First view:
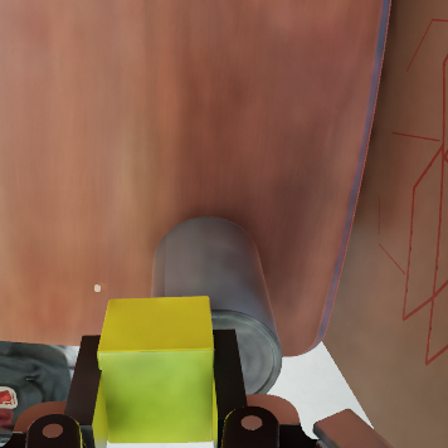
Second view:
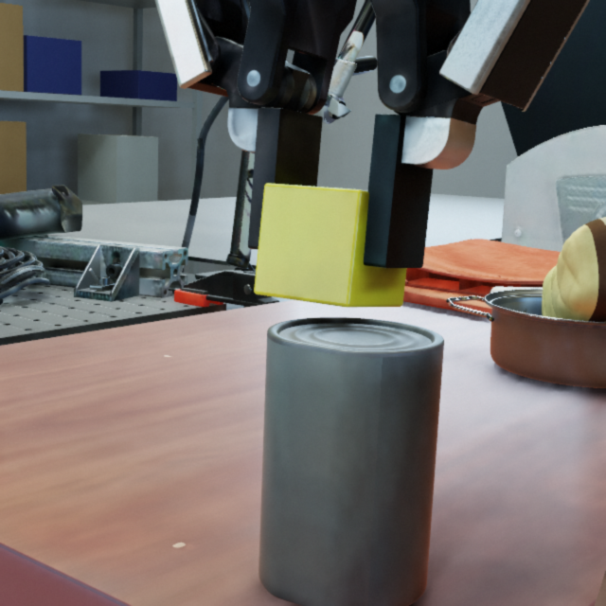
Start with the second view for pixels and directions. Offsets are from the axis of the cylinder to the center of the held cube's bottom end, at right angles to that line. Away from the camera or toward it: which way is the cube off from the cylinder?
away
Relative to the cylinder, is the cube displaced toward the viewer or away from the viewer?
Away from the viewer
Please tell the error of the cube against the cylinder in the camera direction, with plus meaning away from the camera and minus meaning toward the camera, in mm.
+21 mm
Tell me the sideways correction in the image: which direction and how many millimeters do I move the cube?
Right, 7 mm
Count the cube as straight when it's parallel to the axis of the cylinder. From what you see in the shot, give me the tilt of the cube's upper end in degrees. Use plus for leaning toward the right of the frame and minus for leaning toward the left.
3°
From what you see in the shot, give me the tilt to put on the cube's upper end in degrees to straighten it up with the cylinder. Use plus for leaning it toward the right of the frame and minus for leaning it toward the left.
-3°
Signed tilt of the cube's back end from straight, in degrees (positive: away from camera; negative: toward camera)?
+6°
